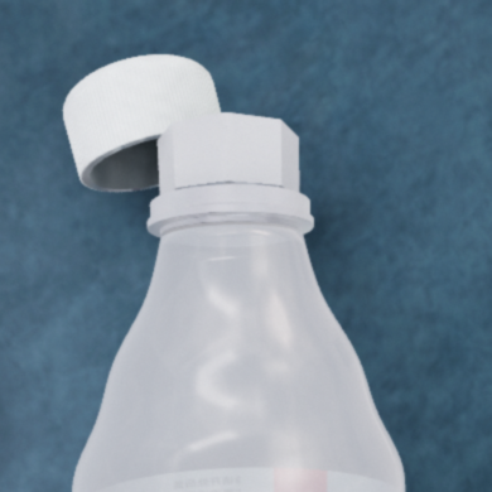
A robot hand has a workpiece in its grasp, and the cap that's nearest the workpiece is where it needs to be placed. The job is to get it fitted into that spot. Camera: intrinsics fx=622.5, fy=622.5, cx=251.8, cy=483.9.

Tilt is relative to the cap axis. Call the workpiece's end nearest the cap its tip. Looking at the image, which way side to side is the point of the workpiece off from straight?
Right

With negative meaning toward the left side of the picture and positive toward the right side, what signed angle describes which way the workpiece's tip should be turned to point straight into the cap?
-13°

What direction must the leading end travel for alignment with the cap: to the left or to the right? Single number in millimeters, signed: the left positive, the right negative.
15

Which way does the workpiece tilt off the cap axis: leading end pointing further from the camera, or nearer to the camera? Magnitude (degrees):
Nearer, 1°

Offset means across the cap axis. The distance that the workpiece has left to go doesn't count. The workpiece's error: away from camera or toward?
Toward the camera.
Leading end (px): (228, 138)
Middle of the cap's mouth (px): (155, 164)
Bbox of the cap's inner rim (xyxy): [89, 135, 219, 188]
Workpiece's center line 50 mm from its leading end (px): (235, 405)
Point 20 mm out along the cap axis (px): (180, 261)
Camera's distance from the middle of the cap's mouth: 14.8 cm
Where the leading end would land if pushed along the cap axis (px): (224, 121)
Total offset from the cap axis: 20 mm
